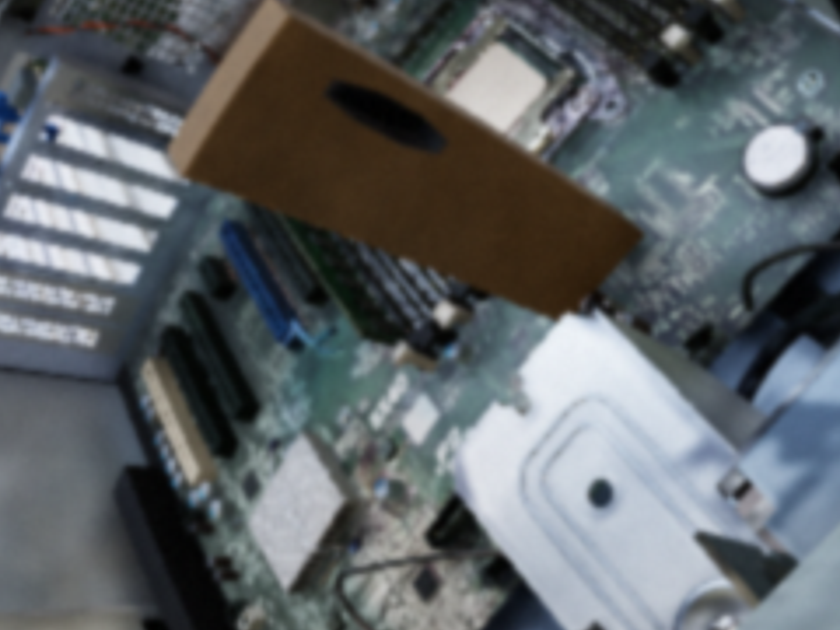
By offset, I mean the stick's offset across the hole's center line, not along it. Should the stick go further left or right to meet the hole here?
right
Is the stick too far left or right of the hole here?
left
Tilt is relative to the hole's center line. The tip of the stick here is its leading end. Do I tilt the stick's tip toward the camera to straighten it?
Yes.
